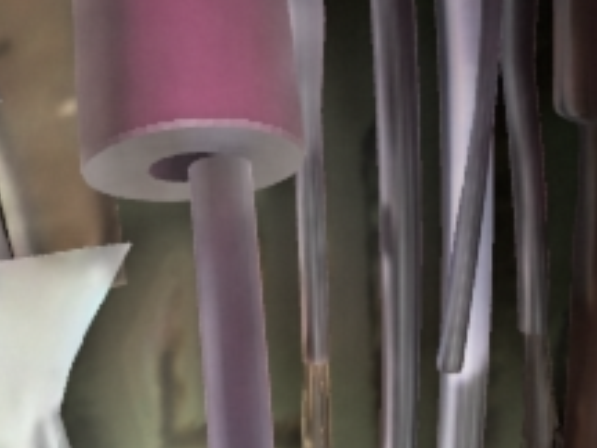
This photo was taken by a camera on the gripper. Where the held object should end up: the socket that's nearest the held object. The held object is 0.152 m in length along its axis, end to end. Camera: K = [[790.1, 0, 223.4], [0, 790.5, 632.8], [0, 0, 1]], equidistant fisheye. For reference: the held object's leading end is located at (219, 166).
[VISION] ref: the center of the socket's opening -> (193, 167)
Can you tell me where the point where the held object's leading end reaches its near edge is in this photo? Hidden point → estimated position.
(219, 155)
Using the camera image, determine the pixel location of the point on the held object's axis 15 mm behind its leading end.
(235, 348)
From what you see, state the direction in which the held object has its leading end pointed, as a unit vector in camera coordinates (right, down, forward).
[-0.08, -0.97, -0.22]
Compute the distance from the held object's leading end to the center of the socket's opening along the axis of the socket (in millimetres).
0.8 mm
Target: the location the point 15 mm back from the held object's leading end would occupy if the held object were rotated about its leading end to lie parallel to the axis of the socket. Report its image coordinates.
(234, 349)
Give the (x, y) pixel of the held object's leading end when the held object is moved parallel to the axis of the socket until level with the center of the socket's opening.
(218, 156)
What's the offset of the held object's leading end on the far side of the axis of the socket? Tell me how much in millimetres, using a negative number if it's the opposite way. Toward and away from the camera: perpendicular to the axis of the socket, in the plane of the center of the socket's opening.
-2.1
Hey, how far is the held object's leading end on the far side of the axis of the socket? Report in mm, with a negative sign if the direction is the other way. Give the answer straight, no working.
-2.1
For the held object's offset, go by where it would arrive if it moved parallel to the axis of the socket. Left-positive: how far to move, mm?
2.0 mm
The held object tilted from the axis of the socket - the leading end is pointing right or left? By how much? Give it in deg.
0°
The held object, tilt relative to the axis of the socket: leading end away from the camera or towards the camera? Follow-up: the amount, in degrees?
Away, 1°
